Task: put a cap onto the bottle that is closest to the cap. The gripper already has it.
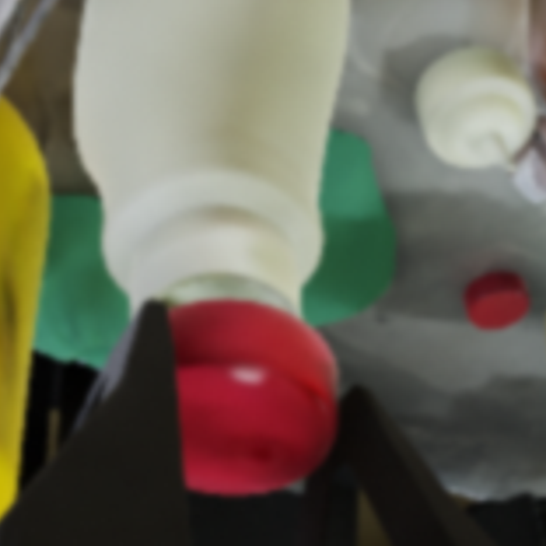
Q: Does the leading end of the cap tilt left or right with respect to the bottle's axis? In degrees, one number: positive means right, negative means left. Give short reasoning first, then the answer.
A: Leading end at [230, 375]
10 mm back along its center line: [227, 418]
If it were straight, that would be at [233, 421]
The difference has a component of 5.6 px left
At about 5.77 px/mm, that's 5.6 / 5.77 = 1.0 mm
Its back end leans asin(1.0 / 10) = 6° that way, so its leading end points right
Answer: +6
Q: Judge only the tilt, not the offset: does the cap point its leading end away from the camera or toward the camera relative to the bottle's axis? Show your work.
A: If it were straight, the cap would be seen about 53° from end-on
It's seen about 48° from end-on
Its back end leans 53 - 48 = 5° toward the camera, so its leading end points away from the camera
Answer: away
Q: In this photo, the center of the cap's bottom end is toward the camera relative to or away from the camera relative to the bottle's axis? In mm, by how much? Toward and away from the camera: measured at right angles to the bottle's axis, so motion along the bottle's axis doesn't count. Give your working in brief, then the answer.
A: Leading end at [230, 375], bottle at [216, 332]
Gap along the axis ≈ 13.7 mm
Pushed straight on, it lands at [227, 317]
Its miss has a component of 14.1 px toward the camera
Scale that way ≈ 3.34 px/mm
Offset = 14.1 / 3.34 = 4.2 mm
Answer: toward, 4.2 mm
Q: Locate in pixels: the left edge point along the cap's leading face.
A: [125, 373]
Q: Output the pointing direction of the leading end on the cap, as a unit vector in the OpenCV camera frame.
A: [0.04, -0.67, 0.74]
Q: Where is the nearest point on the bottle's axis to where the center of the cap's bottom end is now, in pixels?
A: [219, 389]
